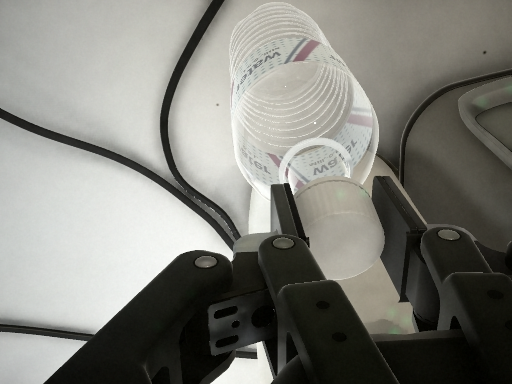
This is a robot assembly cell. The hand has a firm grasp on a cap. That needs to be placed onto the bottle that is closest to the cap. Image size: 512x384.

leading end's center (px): (329, 211)
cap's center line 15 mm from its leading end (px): (338, 241)
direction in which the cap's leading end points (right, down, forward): [-0.07, -0.58, 0.81]
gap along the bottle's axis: 19 mm
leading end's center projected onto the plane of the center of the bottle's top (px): (319, 182)
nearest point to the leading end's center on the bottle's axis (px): (333, 224)
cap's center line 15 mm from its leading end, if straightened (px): (338, 238)
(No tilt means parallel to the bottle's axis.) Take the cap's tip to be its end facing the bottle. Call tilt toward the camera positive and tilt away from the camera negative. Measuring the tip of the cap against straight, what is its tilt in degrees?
+5.1°
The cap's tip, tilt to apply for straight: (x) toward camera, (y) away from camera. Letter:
y
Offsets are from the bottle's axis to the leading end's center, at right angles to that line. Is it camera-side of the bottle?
Yes.
